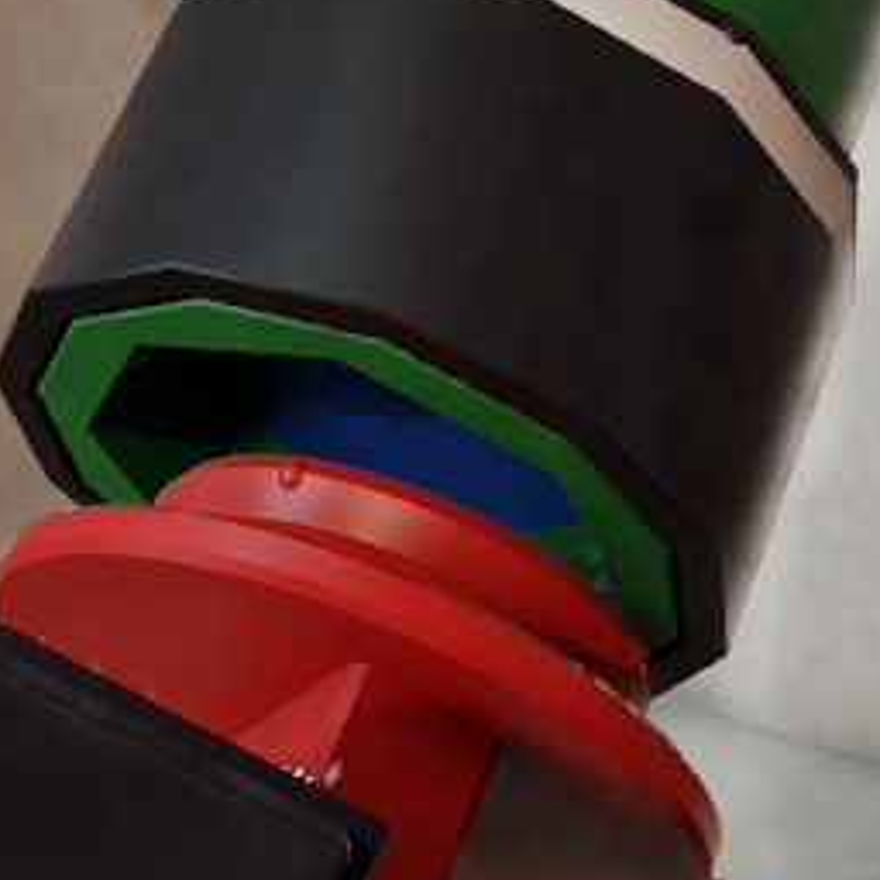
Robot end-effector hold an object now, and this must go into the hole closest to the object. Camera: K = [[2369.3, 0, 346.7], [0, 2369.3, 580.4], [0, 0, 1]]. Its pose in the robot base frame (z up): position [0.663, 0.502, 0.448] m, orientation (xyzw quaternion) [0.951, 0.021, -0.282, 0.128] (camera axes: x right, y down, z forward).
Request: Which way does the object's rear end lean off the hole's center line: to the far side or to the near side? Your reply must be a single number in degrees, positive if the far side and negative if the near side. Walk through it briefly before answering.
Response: If it were straight, the object would be seen about 66° from end-on
It's seen about 68° from end-on
Its rear end leans 68 - 66 = 2° to the far side, so its leading end points to the near side
=> 2

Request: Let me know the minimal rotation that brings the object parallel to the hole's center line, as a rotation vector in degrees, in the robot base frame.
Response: [-1, 1, 1]

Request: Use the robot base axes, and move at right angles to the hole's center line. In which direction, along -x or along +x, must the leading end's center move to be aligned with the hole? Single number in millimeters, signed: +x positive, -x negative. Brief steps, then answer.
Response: Move right ≈ -6.3 mm, along [0.82, -0.41, -0.40]
Move to the far side ≈ 0.5 mm, along [-0.57, -0.59, -0.57]
x: -6.3 × 0.82 + 0.5 × -0.57 = -5.5 mm
=> -5.5

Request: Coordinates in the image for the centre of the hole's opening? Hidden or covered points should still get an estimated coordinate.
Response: (350, 514)

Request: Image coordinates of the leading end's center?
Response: (404, 595)

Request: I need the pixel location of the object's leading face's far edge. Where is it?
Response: (364, 679)

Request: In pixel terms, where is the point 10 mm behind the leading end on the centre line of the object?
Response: (356, 708)

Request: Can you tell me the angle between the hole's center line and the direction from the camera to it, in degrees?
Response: 65

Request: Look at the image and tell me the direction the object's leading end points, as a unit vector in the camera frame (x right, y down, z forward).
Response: [0.37, -0.85, 0.37]

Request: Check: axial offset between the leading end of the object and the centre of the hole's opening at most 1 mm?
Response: No

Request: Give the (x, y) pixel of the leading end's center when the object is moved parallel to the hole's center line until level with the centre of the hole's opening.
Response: (426, 543)

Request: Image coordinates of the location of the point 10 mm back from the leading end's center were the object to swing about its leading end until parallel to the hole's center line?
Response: (357, 707)

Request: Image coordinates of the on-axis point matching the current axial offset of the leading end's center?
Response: (328, 566)

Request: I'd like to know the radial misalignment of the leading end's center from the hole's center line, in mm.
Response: 6.4
